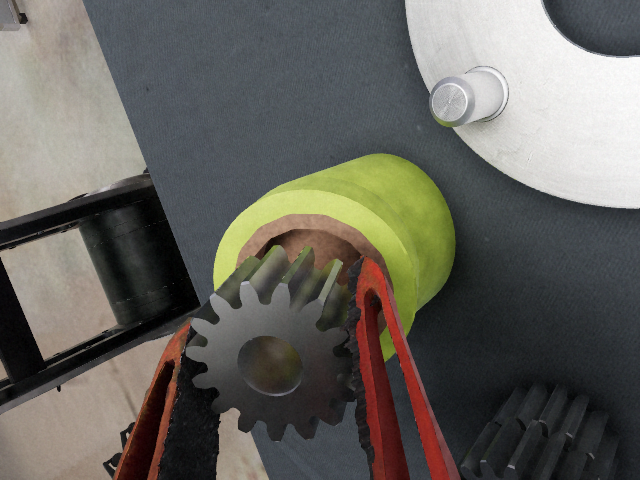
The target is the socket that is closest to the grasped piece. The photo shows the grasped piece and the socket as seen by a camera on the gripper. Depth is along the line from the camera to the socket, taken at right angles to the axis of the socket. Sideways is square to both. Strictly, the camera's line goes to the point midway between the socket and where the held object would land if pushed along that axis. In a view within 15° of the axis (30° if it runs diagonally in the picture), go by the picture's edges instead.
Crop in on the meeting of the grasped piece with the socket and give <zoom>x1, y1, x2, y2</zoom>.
<zoom>210, 130, 500, 420</zoom>
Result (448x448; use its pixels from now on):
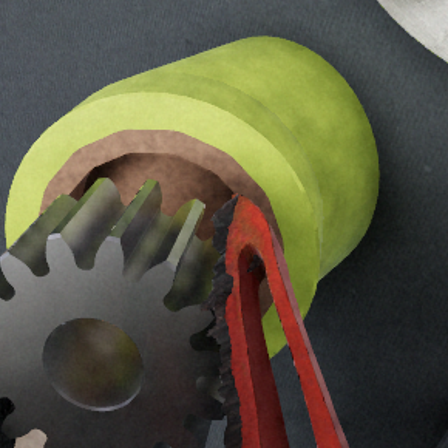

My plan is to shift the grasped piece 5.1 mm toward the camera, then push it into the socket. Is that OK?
No. That move goes the wrong way. Shift the grasped piece 5.1 mm away from the camera. Then slide it straight in.

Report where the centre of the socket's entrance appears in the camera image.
(155, 250)

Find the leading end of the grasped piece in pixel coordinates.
(134, 288)

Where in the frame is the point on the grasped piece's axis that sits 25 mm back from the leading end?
(93, 364)

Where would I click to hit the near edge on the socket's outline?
(203, 165)

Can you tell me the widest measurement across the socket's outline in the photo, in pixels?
207 px

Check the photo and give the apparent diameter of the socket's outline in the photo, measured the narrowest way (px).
183 px

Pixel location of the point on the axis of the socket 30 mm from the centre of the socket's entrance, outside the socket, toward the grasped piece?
(117, 320)

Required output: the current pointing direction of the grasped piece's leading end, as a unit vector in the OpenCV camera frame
[0.20, -0.32, 0.93]

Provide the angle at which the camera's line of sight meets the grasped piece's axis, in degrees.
30 degrees

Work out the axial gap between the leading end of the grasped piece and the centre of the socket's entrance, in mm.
26.1 mm

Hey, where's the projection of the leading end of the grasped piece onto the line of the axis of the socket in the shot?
(123, 310)

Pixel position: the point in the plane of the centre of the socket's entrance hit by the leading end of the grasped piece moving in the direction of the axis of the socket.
(166, 231)

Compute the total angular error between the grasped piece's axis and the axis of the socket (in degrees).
0 degrees
